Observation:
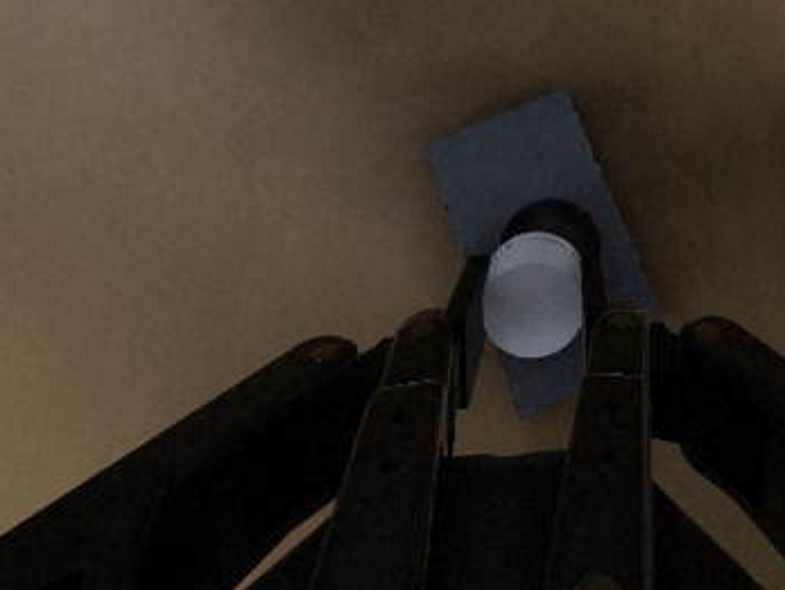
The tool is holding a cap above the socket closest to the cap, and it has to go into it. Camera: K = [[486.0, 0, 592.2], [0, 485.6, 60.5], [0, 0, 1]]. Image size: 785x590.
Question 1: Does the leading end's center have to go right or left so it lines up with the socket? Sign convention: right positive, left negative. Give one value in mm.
4.8
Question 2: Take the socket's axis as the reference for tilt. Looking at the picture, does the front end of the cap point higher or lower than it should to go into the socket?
higher
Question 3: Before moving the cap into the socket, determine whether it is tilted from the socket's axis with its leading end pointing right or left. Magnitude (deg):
right, 3°
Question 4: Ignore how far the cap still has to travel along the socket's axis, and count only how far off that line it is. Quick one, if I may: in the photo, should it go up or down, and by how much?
Up, 6.1 mm
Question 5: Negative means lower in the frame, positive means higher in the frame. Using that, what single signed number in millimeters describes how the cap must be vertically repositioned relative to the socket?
+6.1 mm
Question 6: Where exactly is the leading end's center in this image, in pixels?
(536, 278)
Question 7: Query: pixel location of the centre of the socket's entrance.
(551, 255)
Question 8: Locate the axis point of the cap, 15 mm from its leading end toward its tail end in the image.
(533, 307)
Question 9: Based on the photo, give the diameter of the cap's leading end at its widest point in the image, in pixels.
98 px
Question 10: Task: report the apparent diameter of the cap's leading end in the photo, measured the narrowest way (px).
92 px
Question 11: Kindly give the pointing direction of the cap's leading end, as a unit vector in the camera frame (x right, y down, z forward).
[-0.05, -0.11, 0.99]
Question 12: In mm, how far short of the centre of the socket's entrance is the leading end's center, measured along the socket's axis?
Can't tell exactly from nearly end-on: about 0 to 18 mm. A look from the side would help.
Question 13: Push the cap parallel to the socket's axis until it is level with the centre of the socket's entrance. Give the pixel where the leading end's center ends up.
(536, 275)
